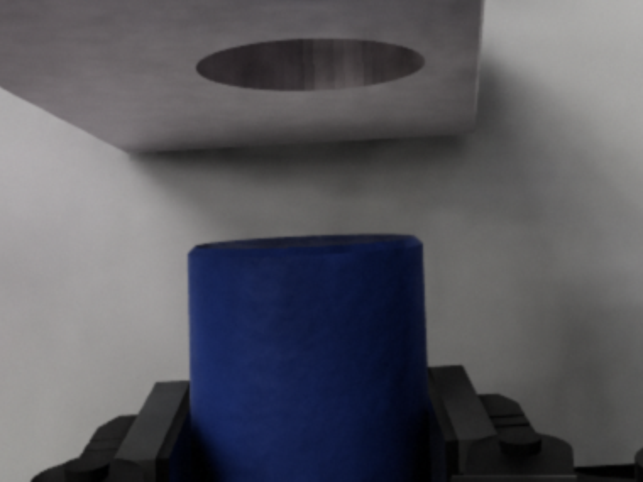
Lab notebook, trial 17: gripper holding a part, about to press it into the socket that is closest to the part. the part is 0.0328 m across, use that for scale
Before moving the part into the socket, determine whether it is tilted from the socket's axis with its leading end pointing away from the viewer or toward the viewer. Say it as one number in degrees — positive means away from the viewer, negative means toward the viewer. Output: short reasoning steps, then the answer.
If it were straight, the part would be seen about 85° from end-on
It's seen about 93° from end-on
Its rear end leans 93 - 85 = 8° away from the viewer, so its leading end points toward the viewer
Answer: -8
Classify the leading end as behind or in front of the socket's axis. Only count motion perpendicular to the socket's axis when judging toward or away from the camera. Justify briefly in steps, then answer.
Leading end at [306, 240], socket at [311, 67]
Gap along the axis ≈ 25.7 mm
Pushed straight in, it lands at [301, 63]
Its miss has a component of 4.3 px toward the viewer
Scale that way ≈ 1.56 px/mm
Offset = 4.3 / 1.56 = 2.8 mm
Answer: in front
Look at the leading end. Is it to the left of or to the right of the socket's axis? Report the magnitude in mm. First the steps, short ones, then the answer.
Leading end at [306, 240], socket at [311, 67]
Gap along the axis ≈ 25.7 mm
Pushed straight in, it lands at [301, 63]
Its miss has a component of 10.6 px to the left
Scale that way ≈ 6.85 px/mm
Offset = 10.6 / 6.85 = 1.5 mm
Answer: left, 1.5 mm
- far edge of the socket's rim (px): [312, 90]
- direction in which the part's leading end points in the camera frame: [-0.04, -1.00, 0.09]
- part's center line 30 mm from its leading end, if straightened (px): [312, 464]
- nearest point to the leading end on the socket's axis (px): [317, 241]
